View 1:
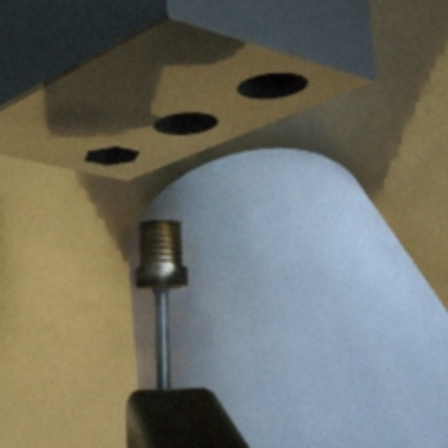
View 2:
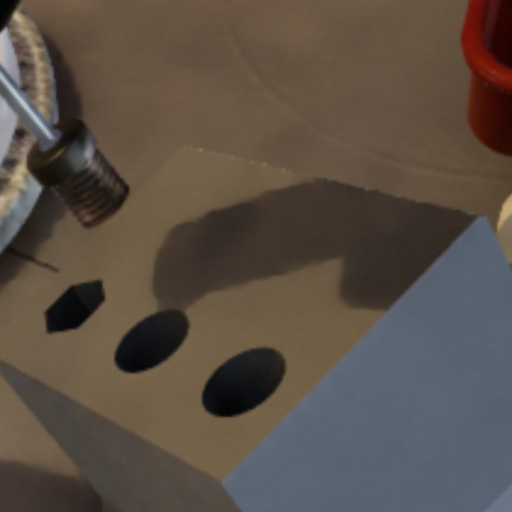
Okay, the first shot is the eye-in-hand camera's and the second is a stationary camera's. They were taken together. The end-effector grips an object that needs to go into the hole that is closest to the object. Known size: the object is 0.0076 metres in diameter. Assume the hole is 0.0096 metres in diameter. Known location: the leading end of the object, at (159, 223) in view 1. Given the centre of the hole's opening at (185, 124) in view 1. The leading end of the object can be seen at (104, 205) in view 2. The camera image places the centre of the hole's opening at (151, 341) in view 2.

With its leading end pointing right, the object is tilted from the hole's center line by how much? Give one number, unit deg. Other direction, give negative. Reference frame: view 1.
1
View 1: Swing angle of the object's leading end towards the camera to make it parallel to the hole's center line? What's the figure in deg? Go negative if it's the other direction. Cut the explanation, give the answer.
-6
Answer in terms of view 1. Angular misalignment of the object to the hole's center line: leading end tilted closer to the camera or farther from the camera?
Closer
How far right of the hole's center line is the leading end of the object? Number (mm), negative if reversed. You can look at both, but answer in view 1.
-4.4
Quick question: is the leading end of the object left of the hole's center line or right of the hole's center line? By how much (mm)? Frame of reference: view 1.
Left, 4.4 mm
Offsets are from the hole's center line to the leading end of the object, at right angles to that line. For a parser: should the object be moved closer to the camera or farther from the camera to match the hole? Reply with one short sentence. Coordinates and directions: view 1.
It should be moved farther from the camera.
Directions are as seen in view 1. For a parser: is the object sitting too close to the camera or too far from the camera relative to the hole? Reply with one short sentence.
It is too close to the camera.
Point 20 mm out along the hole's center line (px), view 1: (192, 252)
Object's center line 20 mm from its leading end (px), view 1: (163, 360)
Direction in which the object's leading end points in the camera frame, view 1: [0.00, -0.99, 0.13]
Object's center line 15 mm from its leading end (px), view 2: (19, 103)
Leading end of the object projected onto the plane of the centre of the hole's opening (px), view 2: (175, 308)
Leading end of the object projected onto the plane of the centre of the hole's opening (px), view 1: (155, 120)
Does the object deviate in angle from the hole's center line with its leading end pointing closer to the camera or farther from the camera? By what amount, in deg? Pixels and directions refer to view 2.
Closer, 4 deg
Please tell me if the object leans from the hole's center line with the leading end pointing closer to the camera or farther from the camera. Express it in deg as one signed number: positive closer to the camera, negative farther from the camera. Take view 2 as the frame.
4
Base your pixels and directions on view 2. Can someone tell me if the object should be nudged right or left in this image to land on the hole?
It should be nudged left.
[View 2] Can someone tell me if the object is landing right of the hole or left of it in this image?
It's landing right of it.
